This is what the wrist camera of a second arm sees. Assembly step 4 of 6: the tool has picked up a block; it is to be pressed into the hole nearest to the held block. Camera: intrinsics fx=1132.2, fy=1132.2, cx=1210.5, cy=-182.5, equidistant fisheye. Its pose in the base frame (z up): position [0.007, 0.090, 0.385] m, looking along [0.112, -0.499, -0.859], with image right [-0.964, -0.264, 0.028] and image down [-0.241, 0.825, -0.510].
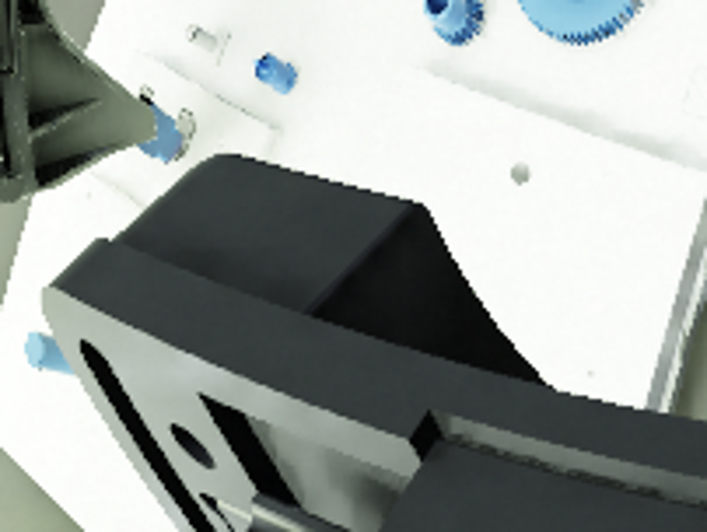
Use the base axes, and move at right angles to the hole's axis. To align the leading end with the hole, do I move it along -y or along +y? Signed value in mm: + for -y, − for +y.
5.9

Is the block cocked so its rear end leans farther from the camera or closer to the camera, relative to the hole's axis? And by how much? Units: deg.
Can't tell exactly from this view: somewhere between 14 degrees closer and 17 degrees farther. A closer look or another angle would help.

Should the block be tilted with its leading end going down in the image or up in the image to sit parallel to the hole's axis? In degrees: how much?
Hard to tell from this view: somewhere between 38 degrees up and 7 degrees up. A closer look or another angle would help.

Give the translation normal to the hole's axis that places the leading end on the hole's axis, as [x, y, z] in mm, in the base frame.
[5.9, -5.9, 0.0]

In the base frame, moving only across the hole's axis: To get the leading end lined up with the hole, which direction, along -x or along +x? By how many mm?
Unclear from this view: probably between 2.0 mm +x and 13.0 mm +x. A closer look or another angle would help.

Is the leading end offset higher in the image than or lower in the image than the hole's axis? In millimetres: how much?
lower, 6.8 mm

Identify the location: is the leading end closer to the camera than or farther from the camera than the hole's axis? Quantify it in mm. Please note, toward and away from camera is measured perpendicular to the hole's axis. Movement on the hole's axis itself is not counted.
Unclear from this view: probably between 7.0 mm closer and 4.0 mm farther. A closer look or another angle would help.

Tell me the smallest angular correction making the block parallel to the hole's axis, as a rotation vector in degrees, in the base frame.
[-12, -4, 0]
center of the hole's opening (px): (181, 135)
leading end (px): (173, 148)
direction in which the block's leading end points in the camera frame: [-0.01, 0.68, 0.73]
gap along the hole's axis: 6.7 mm
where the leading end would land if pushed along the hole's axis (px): (183, 153)
